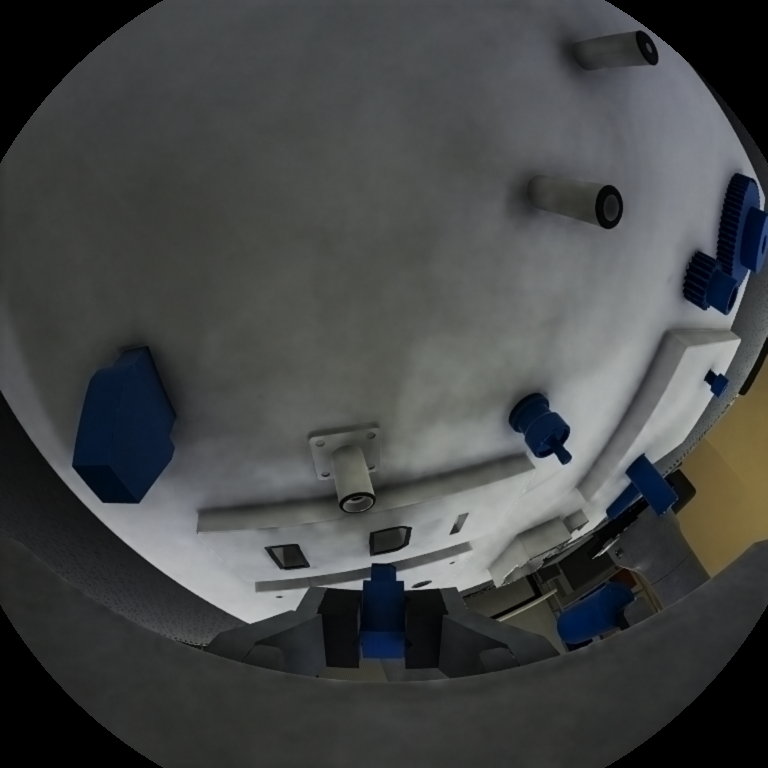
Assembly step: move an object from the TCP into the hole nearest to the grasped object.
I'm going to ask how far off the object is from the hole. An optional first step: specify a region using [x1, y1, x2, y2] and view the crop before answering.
[290, 510, 460, 680]
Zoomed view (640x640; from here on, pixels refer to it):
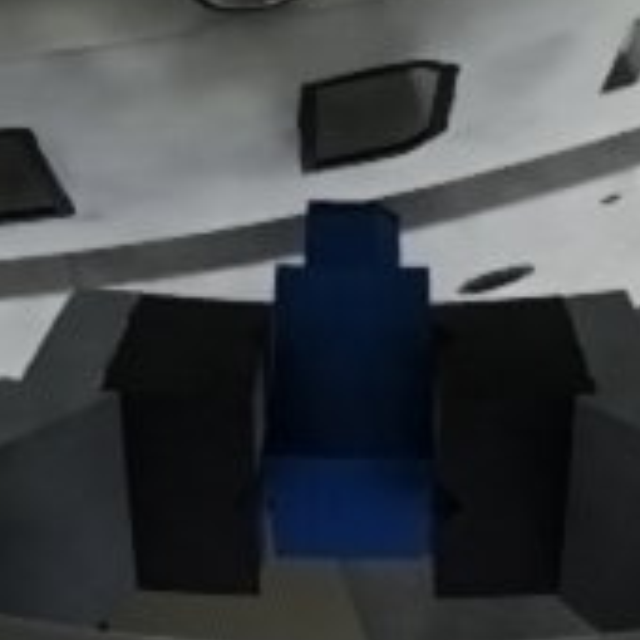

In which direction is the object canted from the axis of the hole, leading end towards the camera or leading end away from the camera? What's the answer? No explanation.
away

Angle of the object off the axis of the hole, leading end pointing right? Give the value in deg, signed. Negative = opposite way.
12

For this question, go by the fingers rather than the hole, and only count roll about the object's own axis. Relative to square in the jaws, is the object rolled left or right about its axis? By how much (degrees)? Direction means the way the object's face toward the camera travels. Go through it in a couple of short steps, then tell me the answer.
Across its leading end, its midline runs from (309, 255) to (397, 256)
Square in the fingers, that would run from (309, 255) to (397, 255)
So it's rolled about 0°
Final answer: 0 degrees

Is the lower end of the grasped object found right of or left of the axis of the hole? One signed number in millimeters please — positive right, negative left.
-5.7
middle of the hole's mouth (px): (377, 118)
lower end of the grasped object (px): (353, 256)
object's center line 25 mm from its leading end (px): (349, 495)
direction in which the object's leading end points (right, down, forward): [0.01, -0.30, 0.96]
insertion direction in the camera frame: [-0.25, -0.58, 0.77]
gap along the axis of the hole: 13.2 mm
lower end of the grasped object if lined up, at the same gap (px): (414, 240)
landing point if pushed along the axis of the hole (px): (319, 132)
